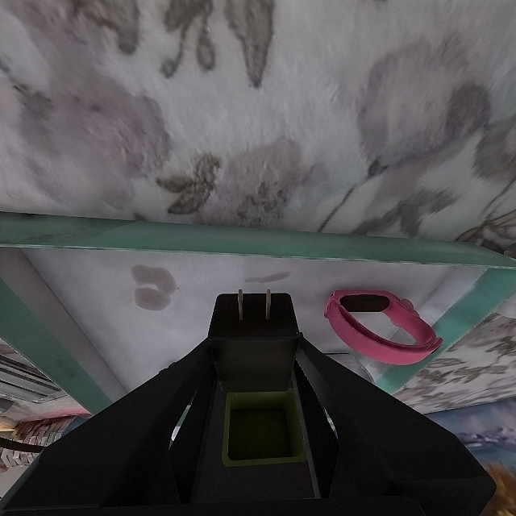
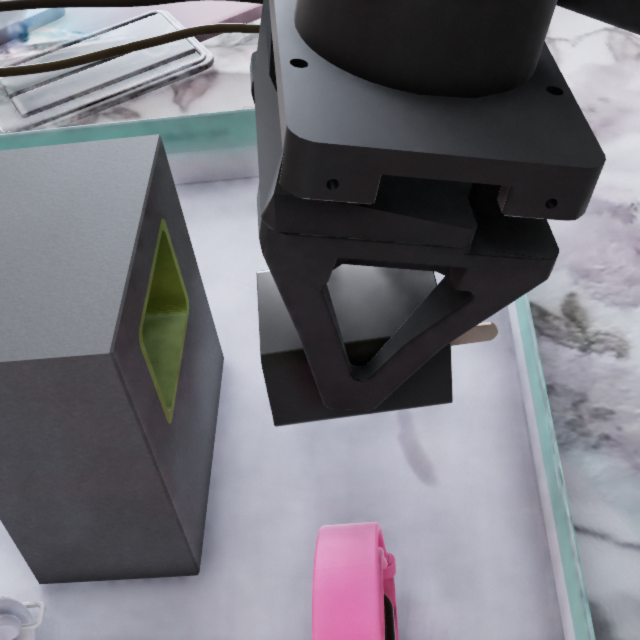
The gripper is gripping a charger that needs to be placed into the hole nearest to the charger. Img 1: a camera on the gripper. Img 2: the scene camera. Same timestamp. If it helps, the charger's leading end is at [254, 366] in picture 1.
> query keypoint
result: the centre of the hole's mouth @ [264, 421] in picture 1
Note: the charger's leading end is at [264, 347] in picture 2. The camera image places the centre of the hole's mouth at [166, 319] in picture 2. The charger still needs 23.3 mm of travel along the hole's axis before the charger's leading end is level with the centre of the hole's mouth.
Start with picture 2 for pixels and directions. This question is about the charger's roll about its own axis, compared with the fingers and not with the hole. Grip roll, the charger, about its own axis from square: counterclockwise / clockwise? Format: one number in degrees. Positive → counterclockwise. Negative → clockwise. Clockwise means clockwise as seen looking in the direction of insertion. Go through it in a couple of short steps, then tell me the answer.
Across its leading end, its midline runs from [257, 311] to [271, 381]
Square in the fingers, that would run from [257, 312] to [271, 381]
So it's rolled about 0°
Answer: 0

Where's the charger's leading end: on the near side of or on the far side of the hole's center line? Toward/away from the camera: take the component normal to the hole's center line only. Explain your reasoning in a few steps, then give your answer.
Picture 2: leading end at [264, 347], hole at [166, 319]
Picture 1: leading end at [254, 366], hole at [264, 421]
Let g be the gap along the axis, d the offset away from picture 2's camera, and s the offset downward in picture 2
s ≈ 10.4 mm
In picture 2 it looks 27.5 mm out along the axis: 0.97 g + 0.25 d = 27.5
In picture 1 it looks -16.9 mm across the axis (right is positive): -0.97 d + 0.25 s = -16.9
Solving: g = 23.2 mm, d = 20.1 mm
Answer: far side

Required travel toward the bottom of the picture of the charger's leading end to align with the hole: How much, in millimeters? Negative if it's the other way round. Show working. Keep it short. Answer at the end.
Leading end at [264, 347], hole at [166, 319]
Gap along the axis ≈ 23.3 mm
Pushed straight in, it lands at [186, 354]
Its miss has a component of 36.4 px toward the bottom of the picture
Scale that way ≈ 3.51 px/mm
Offset = 36.4 / 3.51 = 10.4 mm
Answer: -10.4

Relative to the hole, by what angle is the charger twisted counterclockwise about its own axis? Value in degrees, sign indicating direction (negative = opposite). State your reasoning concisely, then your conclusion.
Across its leading end, its midline runs from [257, 311] to [271, 381]
Matched to the hole, that would run from [257, 313] to [271, 380]
So it's rolled about 2° clockwise
Answer: -2

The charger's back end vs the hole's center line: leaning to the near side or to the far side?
far side

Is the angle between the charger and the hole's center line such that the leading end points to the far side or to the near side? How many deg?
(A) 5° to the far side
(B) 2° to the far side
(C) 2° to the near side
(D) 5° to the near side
D

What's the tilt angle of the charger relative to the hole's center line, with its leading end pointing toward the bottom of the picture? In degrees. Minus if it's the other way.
3

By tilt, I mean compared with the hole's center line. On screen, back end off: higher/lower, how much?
Higher, 3°

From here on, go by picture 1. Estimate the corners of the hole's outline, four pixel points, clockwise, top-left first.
[230, 392], [292, 391], [304, 456], [226, 460]

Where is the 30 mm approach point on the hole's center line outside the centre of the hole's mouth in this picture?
[270, 403]

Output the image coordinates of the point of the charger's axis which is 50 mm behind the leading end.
[253, 315]

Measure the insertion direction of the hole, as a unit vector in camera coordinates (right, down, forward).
[-0.10, 0.83, 0.55]

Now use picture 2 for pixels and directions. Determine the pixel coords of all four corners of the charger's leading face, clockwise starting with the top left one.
[255, 267], [268, 336], [274, 431], [259, 361]

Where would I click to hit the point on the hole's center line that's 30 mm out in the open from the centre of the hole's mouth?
[274, 310]

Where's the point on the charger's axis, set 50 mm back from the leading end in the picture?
[434, 324]

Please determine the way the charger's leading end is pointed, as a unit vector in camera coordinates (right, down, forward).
[-0.99, 0.14, 0.02]

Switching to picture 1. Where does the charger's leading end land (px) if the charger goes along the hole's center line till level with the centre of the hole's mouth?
[252, 382]
